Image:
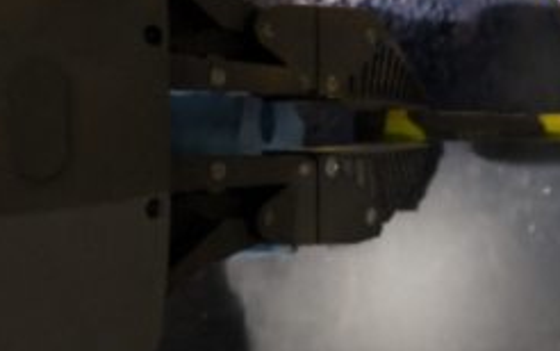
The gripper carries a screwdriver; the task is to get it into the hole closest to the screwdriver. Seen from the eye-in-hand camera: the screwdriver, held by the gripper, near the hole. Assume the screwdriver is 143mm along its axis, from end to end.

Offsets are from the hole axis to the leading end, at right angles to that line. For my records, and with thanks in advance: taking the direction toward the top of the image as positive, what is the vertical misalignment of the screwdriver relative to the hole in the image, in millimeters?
-1.8 mm

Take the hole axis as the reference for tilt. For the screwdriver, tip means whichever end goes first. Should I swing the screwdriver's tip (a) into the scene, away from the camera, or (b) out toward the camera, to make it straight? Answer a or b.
b
